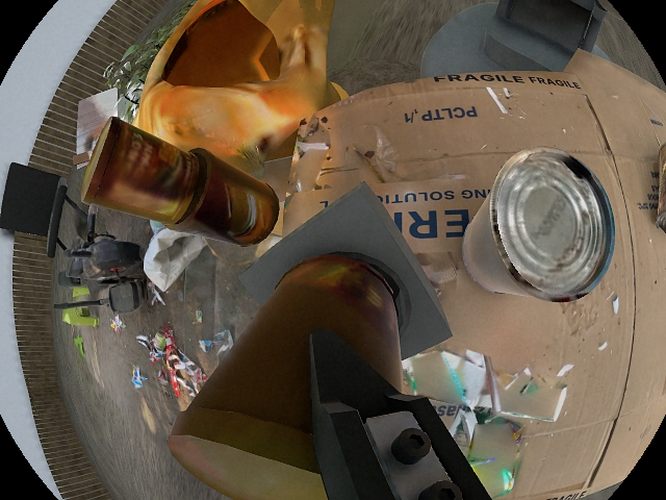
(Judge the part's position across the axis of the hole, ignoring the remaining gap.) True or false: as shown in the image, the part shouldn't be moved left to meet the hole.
True
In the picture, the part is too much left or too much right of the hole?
Too much left
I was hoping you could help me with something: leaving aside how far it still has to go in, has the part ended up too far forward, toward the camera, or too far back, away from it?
forward
